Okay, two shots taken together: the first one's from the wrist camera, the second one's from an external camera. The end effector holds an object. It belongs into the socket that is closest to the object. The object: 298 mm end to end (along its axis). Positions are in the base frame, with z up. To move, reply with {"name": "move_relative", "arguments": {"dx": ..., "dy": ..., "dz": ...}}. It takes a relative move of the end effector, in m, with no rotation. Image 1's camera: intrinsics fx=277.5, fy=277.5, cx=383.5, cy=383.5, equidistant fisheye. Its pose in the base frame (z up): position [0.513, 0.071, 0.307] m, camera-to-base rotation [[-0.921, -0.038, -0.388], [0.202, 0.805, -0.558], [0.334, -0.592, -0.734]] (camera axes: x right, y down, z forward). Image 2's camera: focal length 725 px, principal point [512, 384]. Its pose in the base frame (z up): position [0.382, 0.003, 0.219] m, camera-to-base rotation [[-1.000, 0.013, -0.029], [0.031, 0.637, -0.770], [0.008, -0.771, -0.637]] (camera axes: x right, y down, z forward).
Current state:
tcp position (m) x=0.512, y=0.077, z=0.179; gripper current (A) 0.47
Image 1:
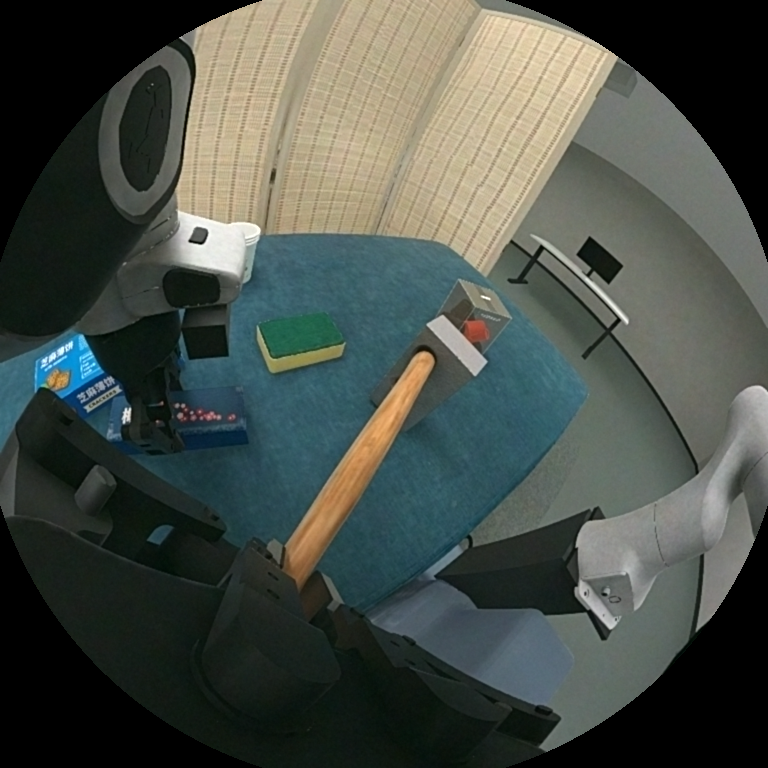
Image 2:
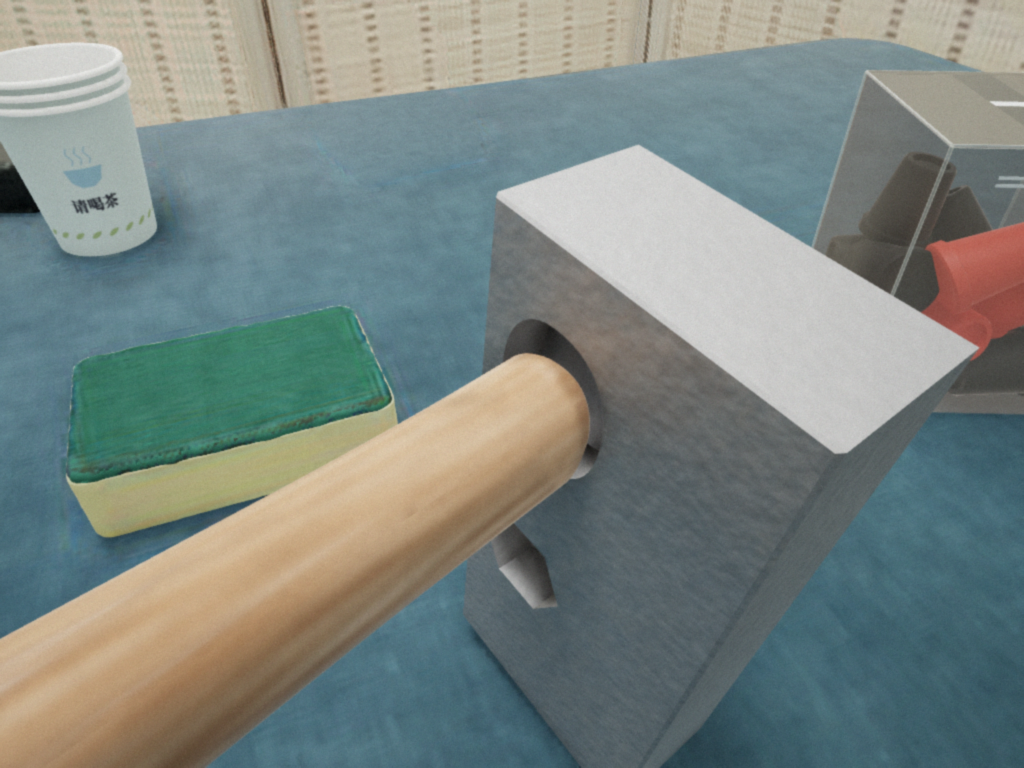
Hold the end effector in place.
{"name": "move_relative", "arguments": {"dx": 0.000, "dy": 0.000, "dz": 0.000}}
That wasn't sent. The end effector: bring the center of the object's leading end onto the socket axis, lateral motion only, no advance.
{"name": "move_relative", "arguments": {"dx": 0.002, "dy": -0.002, "dz": 0.000}}
